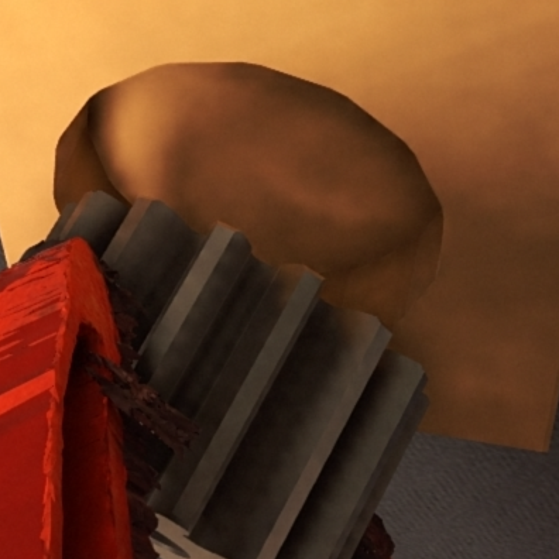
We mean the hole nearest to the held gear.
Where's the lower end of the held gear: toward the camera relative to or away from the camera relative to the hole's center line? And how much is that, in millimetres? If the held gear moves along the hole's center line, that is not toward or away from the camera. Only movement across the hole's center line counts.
away, 0.3 mm
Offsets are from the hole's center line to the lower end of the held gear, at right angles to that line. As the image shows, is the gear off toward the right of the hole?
Yes
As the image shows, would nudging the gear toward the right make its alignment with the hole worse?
Yes
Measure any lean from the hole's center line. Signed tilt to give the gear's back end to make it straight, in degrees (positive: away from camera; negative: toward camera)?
-24°
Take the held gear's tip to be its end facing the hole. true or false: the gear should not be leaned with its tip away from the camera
false
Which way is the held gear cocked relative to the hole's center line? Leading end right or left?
right
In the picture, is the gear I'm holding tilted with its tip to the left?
No
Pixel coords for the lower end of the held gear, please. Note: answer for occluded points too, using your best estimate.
(241, 304)
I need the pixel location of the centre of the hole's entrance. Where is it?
(238, 220)
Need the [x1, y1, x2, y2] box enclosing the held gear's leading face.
[70, 189, 431, 409]
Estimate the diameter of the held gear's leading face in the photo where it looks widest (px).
413 px
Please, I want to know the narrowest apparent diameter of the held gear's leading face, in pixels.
115 px
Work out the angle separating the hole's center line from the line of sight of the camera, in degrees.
46 degrees
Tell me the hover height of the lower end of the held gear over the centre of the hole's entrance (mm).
11.3 mm
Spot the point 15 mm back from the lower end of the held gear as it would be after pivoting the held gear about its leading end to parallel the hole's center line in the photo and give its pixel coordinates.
(207, 416)
